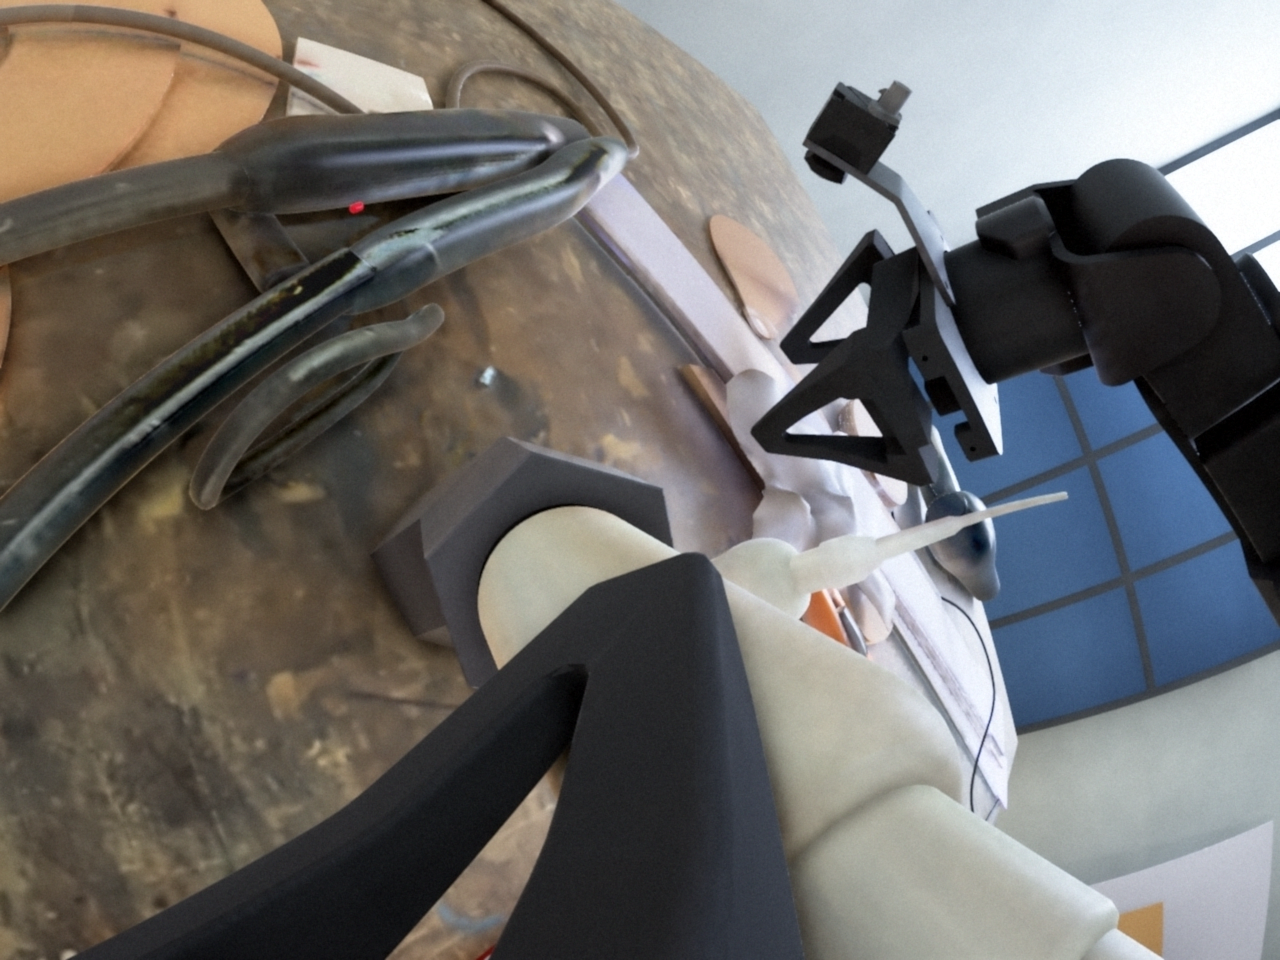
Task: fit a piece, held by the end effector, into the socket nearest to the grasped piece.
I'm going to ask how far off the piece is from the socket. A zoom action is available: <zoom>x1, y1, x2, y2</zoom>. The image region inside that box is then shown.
<zoom>300, 230, 1030, 960</zoom>
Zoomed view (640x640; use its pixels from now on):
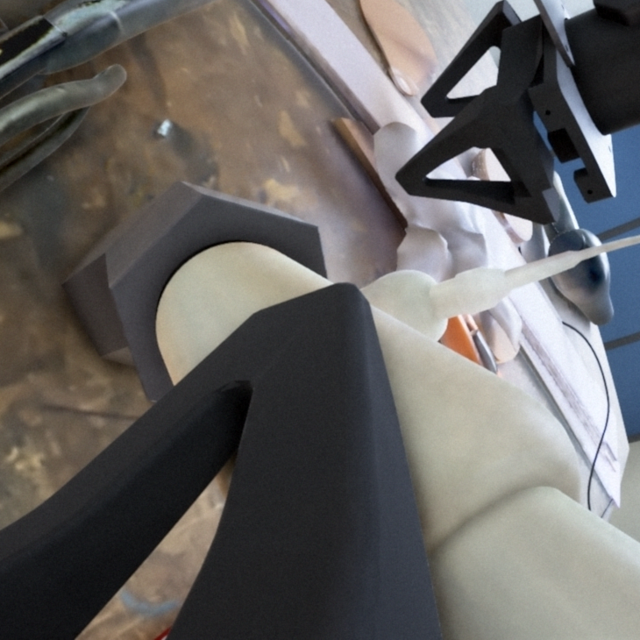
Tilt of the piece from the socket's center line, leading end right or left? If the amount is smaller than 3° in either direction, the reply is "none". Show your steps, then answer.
Leading end at [234, 319]
50 mm back along its center line: [348, 444]
If it were straight, that would be at [343, 450]
The difference has a component of 4.5 px right
At about 7.55 px/mm, that's 4.5 / 7.55 = 0.6 mm
Its tail end leans asin(0.6 / 50) = 1° that way, so its leading end points left
Answer: none
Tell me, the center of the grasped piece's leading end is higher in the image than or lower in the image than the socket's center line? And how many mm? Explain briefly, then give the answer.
Leading end at [234, 319], socket at [232, 315]
Gap along the axis ≈ 7.2 mm
Pushed straight in, it lands at [226, 308]
Its miss has a component of 7.7 px up in the image
Scale that way ≈ 4.32 px/mm
Offset = 7.7 / 4.32 = 1.8 mm
Answer: Higher, 1.8 mm
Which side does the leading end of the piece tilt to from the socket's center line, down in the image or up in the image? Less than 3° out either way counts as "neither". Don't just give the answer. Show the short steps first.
Leading end at [234, 319]
50 mm back along its center line: [348, 444]
If it were straight, that would be at [343, 450]
The difference has a component of 4.7 px up in the image
At about 6.55 px/mm, that's 4.7 / 6.55 = 0.7 mm
Its tail end leans asin(0.7 / 50) = 1° that way, so its leading end points down in the image
Answer: neither
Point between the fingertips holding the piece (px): [385, 393]
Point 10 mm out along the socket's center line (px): [245, 331]
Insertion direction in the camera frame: [-0.37, -0.16, 0.92]
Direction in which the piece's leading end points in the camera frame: [-0.38, -0.14, 0.91]
